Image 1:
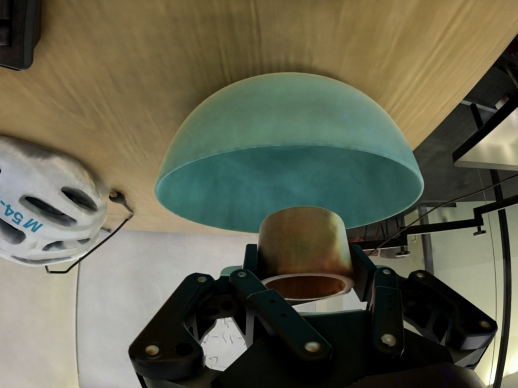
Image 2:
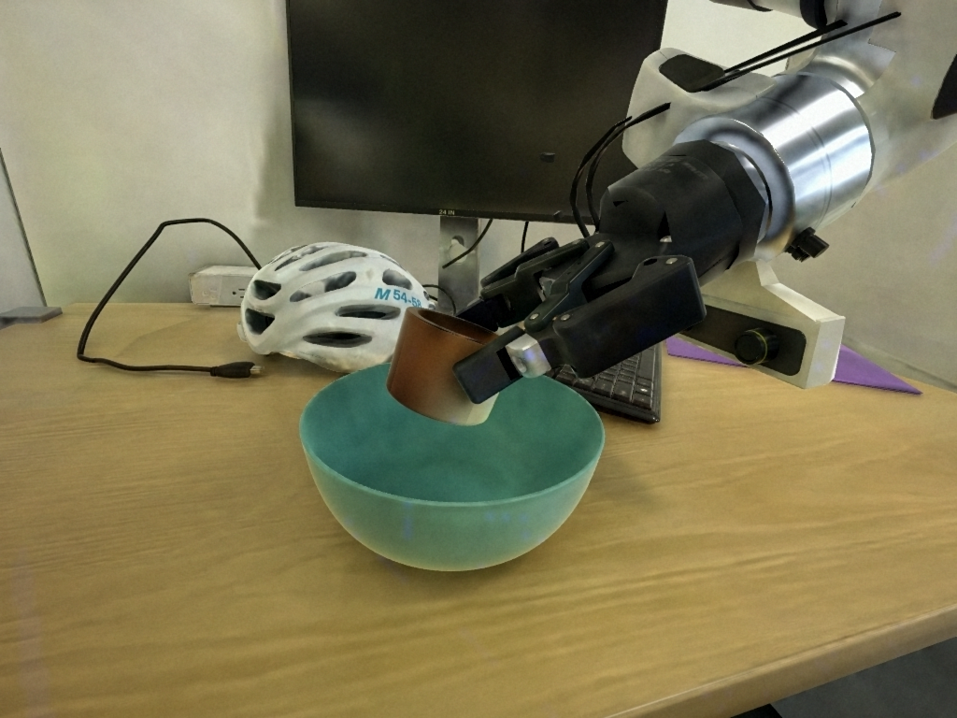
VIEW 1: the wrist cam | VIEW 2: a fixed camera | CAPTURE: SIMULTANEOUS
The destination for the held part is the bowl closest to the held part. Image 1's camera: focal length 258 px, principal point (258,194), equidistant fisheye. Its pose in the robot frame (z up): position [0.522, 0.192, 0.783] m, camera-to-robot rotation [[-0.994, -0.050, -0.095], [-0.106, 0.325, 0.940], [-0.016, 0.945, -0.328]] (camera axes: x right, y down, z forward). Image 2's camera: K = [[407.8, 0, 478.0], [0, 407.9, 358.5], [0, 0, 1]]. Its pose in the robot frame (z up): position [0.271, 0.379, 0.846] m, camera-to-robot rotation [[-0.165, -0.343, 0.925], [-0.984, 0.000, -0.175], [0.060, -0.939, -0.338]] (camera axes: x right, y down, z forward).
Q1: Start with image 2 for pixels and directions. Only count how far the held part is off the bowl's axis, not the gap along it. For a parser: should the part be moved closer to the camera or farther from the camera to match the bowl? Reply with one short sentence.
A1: It should be moved farther from the camera.
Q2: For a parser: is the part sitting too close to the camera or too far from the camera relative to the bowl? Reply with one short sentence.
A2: It is too close to the camera.
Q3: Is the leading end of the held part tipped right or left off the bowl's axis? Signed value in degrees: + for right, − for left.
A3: -17.0
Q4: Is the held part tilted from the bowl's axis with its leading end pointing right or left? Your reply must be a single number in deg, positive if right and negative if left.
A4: -17.0
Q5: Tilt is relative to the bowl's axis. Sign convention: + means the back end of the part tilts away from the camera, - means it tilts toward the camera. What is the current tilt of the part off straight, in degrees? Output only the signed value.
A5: +6.3
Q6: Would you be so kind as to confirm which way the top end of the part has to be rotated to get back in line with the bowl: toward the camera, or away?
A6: Toward
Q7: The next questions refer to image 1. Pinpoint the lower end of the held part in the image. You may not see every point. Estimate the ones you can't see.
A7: (301,227)
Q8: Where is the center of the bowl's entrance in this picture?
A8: (290,209)
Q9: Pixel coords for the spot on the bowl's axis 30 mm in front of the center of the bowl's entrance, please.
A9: (290,255)
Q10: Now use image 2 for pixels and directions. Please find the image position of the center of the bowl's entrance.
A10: (455,407)
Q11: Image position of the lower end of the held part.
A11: (436,401)
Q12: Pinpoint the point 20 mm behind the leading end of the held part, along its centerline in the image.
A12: (448,368)
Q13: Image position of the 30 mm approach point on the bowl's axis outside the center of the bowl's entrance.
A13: (458,359)
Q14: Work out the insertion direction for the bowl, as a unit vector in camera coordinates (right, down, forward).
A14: [-0.06, 0.94, 0.34]
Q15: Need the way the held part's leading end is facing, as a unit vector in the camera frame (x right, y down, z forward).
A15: [-0.34, 0.92, 0.20]
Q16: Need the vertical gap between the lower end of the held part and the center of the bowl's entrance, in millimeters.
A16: 9 mm
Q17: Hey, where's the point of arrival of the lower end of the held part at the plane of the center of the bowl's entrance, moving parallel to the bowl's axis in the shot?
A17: (436,416)
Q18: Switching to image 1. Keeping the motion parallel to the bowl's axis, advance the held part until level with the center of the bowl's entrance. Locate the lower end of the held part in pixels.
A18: (301,215)
